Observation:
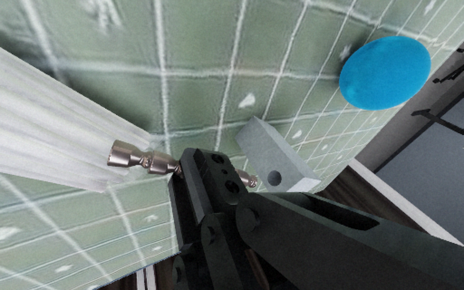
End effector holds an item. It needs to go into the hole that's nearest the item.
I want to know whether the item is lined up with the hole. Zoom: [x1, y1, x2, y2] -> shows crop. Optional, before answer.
[230, 130, 330, 230]
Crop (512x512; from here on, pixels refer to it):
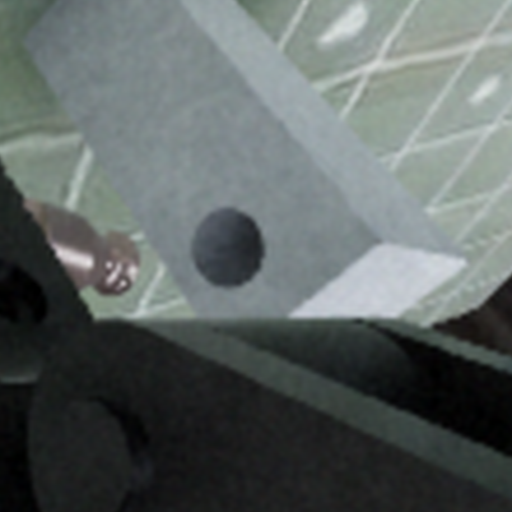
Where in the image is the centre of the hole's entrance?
[226, 247]
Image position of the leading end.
[120, 264]
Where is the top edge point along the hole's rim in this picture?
[230, 207]
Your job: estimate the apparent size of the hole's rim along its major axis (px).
81 px
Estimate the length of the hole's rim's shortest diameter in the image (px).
72 px
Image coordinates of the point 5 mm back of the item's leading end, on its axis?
[90, 258]
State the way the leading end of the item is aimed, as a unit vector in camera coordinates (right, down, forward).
[0.83, 0.26, 0.49]
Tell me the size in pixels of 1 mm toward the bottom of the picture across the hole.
6.6
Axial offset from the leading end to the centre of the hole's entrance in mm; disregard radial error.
28.6 mm
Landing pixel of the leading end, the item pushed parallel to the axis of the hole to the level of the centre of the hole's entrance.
[232, 276]
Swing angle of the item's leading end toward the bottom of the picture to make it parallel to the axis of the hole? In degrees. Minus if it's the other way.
-4
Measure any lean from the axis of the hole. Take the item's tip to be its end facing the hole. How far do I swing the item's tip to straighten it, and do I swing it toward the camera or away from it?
15°, away from the camera
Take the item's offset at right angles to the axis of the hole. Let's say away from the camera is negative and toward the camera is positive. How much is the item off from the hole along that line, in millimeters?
+1.2 mm
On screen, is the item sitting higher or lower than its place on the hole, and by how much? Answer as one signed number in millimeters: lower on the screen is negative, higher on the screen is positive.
-4.2 mm
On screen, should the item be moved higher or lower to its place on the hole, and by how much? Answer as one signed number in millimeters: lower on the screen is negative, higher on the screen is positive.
+4.2 mm
